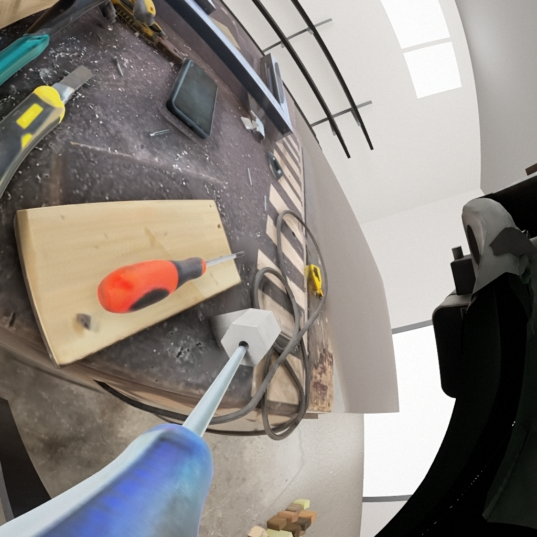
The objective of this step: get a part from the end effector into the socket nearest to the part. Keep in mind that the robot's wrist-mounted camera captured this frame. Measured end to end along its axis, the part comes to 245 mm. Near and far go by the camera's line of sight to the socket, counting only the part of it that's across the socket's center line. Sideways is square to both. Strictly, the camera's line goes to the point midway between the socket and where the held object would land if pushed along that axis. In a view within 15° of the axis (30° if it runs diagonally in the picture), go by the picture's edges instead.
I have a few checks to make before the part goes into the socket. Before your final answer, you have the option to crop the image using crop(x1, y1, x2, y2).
crop(190, 290, 290, 390)
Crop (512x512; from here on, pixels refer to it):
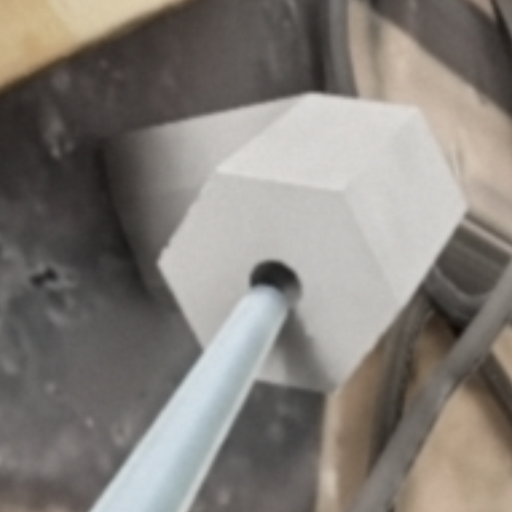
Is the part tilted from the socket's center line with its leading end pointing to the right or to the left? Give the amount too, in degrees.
left, 4°
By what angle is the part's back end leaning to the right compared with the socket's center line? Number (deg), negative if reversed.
4
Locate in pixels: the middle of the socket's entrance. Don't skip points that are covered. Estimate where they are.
[275, 285]
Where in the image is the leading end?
[265, 304]
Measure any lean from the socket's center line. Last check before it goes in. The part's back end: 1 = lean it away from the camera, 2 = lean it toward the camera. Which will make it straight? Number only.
1
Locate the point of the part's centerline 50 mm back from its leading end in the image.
[210, 408]
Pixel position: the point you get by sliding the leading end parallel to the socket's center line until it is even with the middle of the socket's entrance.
[273, 296]
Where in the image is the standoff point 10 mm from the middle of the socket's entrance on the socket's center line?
[252, 311]
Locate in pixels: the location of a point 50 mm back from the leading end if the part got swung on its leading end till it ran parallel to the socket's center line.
[121, 463]
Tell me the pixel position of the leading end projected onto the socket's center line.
[268, 293]
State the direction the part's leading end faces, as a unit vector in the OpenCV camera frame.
[0.03, 0.06, 1.00]
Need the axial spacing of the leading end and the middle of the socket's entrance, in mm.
3.3 mm
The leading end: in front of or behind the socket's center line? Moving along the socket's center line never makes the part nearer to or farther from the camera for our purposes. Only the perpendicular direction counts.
behind
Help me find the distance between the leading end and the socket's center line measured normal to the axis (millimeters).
2.0 mm
